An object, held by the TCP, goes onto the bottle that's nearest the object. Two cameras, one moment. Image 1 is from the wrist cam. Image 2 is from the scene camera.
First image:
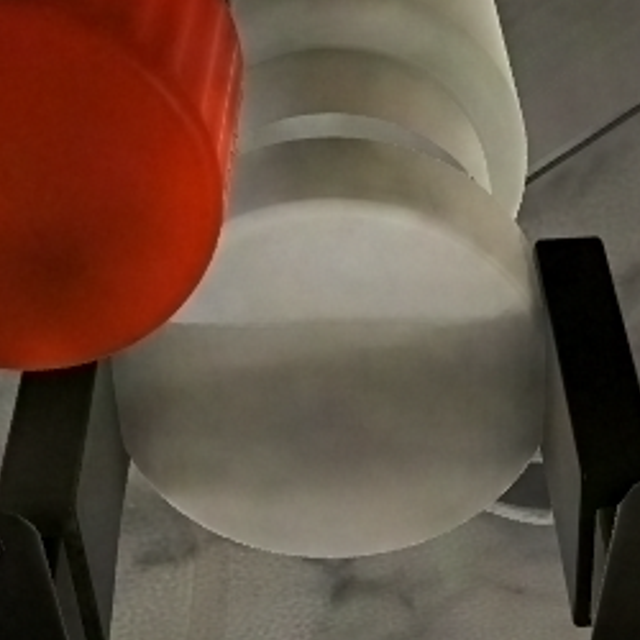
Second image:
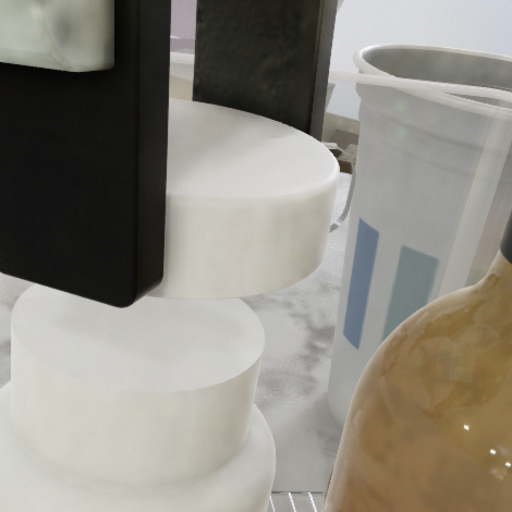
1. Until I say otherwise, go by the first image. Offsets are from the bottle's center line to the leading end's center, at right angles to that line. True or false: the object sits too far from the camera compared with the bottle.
False
